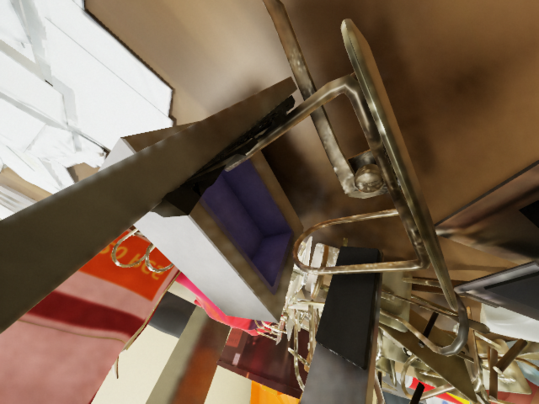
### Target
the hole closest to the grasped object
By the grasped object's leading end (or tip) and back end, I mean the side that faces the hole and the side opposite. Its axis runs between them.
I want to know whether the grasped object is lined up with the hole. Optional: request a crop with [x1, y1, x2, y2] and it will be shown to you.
[130, 60, 450, 380]
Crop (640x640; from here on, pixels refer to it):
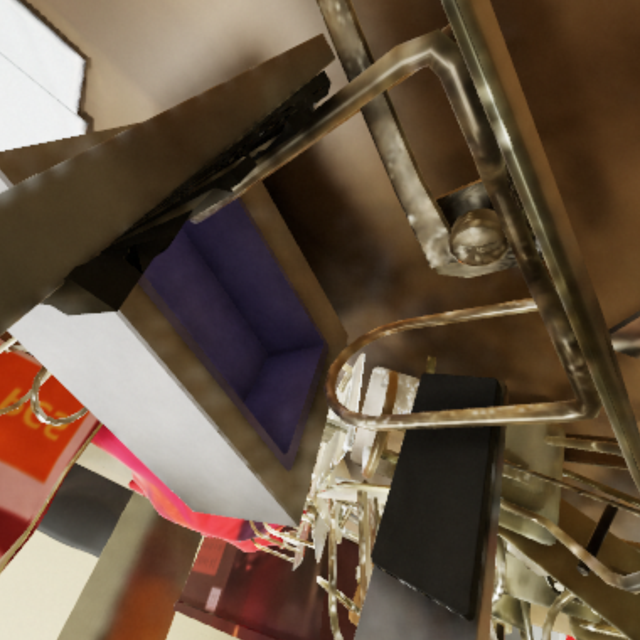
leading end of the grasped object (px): (276, 296)
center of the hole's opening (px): (249, 303)
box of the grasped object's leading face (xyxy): [194, 193, 338, 389]
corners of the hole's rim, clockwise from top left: (104, 224), (218, 167), (324, 343), (285, 457)
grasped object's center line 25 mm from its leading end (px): (335, 277)
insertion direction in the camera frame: [-0.80, 0.27, 0.53]
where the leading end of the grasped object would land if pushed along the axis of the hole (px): (268, 298)
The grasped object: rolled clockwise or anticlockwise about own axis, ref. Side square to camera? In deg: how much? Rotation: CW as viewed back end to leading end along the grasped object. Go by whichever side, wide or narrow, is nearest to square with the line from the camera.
anticlockwise, 24.8°
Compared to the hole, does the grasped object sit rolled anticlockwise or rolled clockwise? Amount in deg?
clockwise, 0.7°
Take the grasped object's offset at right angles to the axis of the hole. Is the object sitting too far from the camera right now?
Yes
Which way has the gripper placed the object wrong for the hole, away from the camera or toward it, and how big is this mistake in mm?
Away from the camera, 10.6 mm.
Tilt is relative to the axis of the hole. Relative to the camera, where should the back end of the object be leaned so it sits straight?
Away from the camera
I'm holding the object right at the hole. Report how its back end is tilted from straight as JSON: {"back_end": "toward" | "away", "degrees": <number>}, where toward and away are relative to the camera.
{"back_end": "toward", "degrees": 11.7}
